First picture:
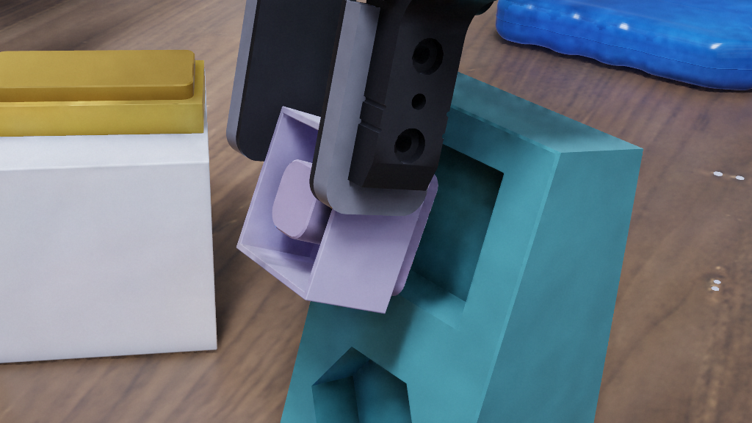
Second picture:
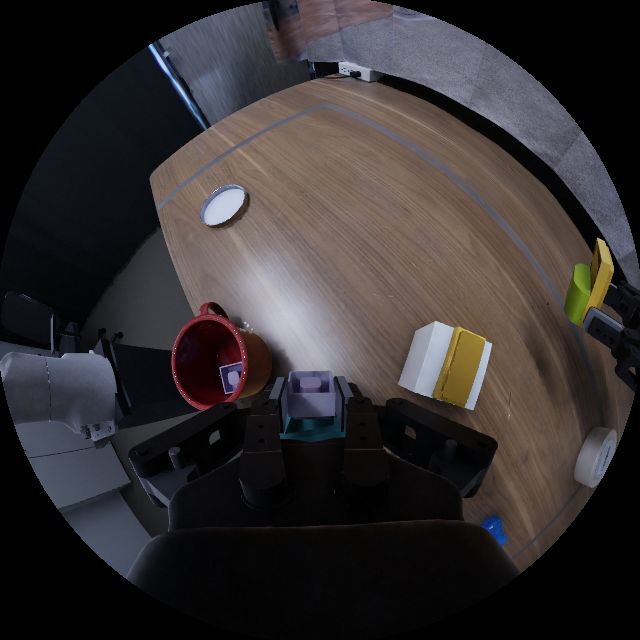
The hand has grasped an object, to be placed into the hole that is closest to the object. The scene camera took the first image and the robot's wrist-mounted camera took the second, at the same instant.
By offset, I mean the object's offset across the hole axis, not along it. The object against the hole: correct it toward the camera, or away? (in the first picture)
toward the camera
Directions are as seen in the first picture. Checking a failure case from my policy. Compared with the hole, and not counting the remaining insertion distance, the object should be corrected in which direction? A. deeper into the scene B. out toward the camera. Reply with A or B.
B
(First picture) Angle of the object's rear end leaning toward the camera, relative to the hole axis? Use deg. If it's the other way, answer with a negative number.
-10
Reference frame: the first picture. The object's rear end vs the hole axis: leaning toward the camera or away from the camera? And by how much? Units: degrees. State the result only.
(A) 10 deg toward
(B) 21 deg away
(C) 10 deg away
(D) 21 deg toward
C
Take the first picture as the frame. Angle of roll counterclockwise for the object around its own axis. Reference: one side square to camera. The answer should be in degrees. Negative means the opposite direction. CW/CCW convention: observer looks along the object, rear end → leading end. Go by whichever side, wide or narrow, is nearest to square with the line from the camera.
-10
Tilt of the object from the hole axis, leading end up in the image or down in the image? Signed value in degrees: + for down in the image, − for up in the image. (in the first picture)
16
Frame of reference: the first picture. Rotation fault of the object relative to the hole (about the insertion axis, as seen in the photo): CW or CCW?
CCW
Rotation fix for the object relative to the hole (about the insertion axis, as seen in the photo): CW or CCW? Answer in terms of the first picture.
CW
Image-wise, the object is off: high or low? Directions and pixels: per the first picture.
High
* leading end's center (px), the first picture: [387, 220]
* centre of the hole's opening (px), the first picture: [418, 219]
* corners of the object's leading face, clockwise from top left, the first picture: [374, 145], [443, 177], [400, 300], [336, 258]
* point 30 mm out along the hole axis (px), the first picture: [318, 230]
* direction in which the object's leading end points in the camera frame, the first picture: [0.79, 0.19, 0.58]
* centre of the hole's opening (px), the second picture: [311, 417]
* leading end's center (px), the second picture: [311, 408]
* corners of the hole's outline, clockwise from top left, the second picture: [293, 410], [334, 402], [334, 425], [284, 433]
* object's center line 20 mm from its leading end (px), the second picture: [310, 386]
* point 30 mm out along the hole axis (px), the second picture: [299, 382]
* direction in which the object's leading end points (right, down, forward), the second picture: [0.01, 0.97, 0.25]
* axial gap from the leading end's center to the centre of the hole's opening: 7.3 mm
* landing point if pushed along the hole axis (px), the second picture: [314, 416]
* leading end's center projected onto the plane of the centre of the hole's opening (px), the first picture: [409, 217]
